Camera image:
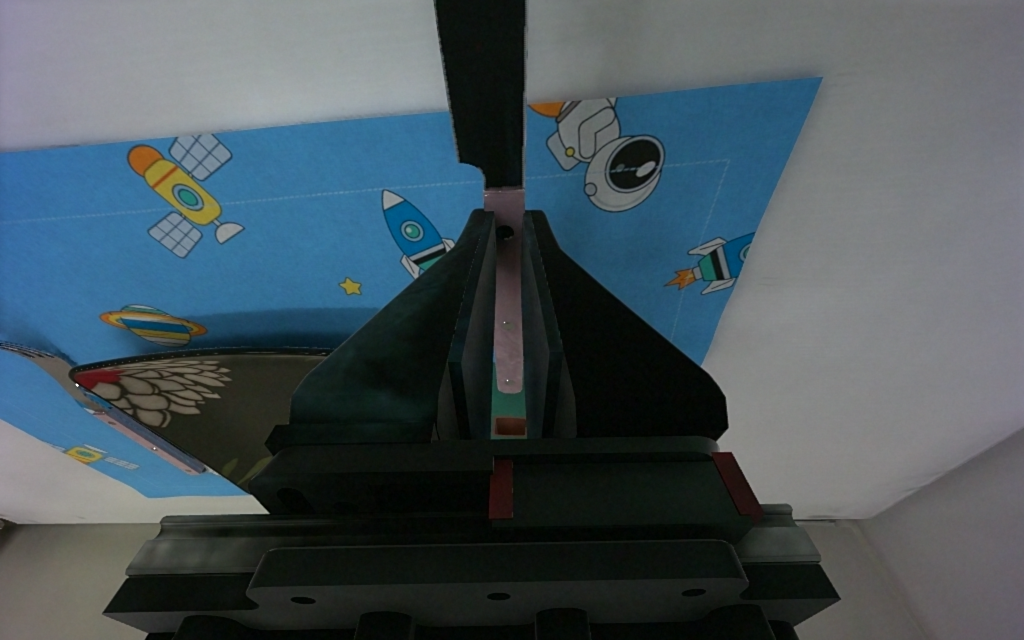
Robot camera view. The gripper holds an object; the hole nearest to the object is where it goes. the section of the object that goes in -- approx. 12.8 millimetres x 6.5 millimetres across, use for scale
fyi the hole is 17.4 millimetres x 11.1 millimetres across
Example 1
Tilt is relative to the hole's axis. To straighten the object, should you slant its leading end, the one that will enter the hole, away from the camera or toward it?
toward

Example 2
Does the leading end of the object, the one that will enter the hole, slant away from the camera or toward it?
away

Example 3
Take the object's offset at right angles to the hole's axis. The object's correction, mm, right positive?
-1 mm

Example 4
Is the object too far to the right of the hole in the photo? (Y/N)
Y

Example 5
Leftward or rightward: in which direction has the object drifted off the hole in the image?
Rightward

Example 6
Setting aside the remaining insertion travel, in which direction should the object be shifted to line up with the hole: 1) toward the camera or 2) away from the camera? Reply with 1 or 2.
1

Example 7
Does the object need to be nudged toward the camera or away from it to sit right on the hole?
Toward it
